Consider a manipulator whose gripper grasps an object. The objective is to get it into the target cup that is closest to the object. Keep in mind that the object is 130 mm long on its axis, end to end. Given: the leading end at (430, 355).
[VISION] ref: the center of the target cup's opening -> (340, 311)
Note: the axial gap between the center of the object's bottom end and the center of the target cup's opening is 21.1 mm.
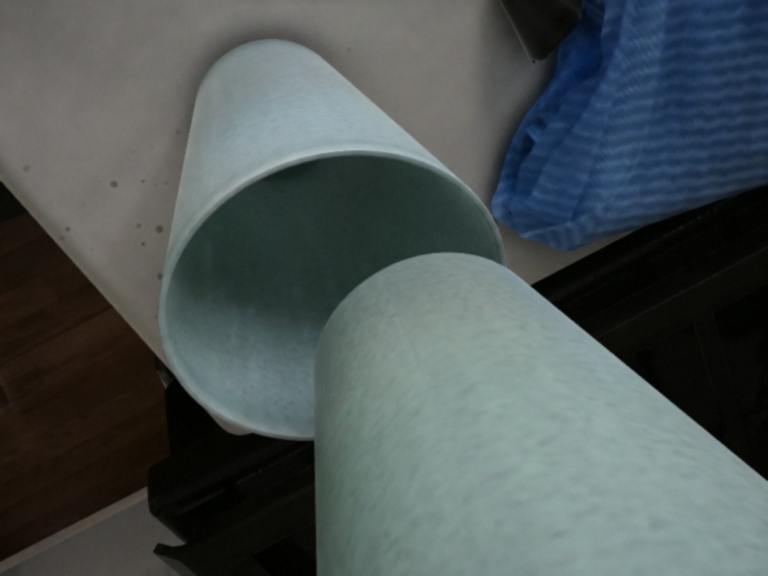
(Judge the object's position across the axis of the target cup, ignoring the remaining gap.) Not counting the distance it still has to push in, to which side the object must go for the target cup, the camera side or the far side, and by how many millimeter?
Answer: To the camera side, 5.7 mm.

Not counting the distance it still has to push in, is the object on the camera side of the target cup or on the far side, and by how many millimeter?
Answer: On the far side, 5.7 mm.

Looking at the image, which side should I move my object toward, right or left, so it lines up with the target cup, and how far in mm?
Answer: Left, 16.0 mm

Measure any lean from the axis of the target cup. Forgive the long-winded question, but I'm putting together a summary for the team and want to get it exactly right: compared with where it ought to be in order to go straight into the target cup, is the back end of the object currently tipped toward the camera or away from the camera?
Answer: Toward

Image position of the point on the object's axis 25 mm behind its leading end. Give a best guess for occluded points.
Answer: (461, 420)

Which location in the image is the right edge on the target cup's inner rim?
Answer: (498, 247)

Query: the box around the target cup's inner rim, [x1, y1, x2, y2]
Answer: [165, 156, 500, 436]

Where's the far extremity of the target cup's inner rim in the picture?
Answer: (389, 421)

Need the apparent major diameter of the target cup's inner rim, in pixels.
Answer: 344

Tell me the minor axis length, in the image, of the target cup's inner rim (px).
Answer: 269

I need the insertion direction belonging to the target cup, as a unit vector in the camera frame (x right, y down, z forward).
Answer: [-0.24, -0.56, 0.79]

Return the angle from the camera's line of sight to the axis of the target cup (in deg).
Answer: 38.0

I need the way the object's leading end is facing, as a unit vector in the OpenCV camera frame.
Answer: [-0.21, -0.47, 0.86]

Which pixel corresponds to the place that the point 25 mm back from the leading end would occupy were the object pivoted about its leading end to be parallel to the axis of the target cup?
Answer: (464, 429)

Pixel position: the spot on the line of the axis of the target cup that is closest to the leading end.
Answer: (359, 365)
